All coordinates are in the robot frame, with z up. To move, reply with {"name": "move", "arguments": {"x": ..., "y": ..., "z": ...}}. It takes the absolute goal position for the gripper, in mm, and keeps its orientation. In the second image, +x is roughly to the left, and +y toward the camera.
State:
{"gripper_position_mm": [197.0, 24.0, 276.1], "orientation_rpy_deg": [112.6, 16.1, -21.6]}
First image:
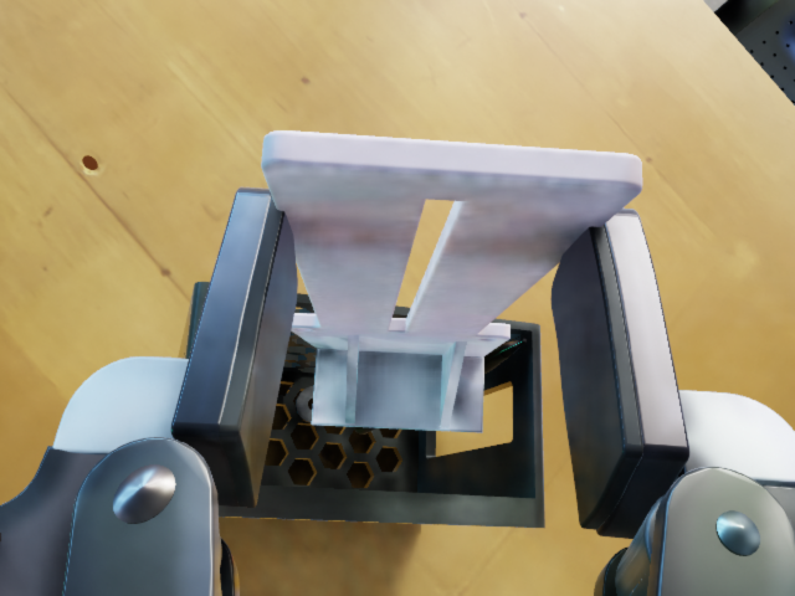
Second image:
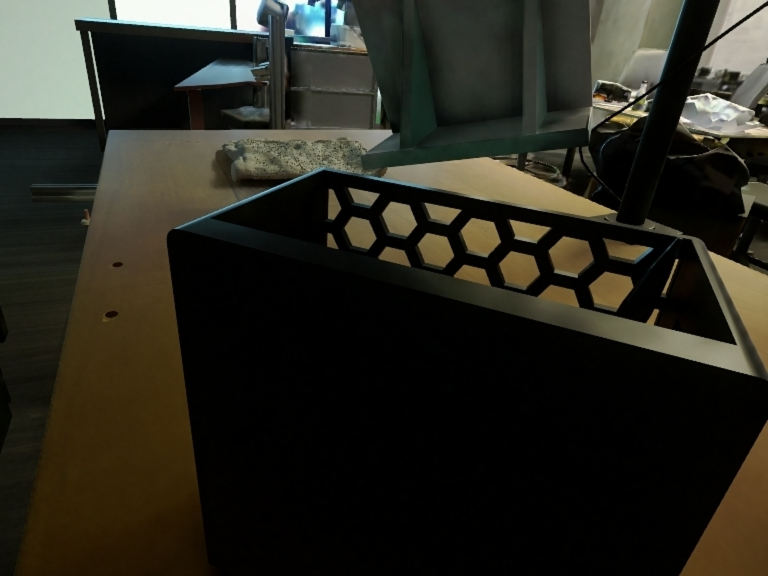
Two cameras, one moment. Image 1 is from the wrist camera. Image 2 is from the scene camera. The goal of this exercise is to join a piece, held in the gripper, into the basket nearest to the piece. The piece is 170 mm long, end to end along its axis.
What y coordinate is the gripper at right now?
24.0
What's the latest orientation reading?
[112.6, 16.1, -21.6]
